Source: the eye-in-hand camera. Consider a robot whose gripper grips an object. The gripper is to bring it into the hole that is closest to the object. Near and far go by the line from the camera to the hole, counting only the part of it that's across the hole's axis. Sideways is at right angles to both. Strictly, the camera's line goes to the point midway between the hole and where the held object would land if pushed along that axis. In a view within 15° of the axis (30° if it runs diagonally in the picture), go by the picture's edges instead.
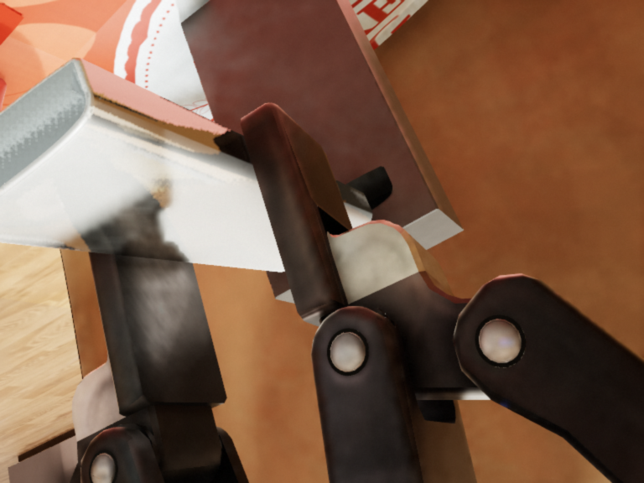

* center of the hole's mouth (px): (339, 208)
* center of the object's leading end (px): (319, 234)
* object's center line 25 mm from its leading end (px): (271, 222)
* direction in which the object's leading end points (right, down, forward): [0.42, 0.10, 0.90]
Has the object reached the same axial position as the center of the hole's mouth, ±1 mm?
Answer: no
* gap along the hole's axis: 10.1 mm
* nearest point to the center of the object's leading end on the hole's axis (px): (322, 198)
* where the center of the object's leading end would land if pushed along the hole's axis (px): (336, 242)
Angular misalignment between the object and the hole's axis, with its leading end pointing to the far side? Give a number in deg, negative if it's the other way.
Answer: 6
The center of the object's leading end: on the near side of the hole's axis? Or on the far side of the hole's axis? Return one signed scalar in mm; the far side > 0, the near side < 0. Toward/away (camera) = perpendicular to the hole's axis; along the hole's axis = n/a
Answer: -4.0
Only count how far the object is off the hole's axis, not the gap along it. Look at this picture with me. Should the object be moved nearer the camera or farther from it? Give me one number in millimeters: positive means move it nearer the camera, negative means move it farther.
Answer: -4.0 mm
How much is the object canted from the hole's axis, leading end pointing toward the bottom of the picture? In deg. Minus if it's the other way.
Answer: -4
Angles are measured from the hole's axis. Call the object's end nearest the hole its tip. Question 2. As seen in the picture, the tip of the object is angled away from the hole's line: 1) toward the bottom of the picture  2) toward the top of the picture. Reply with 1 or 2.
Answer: 2
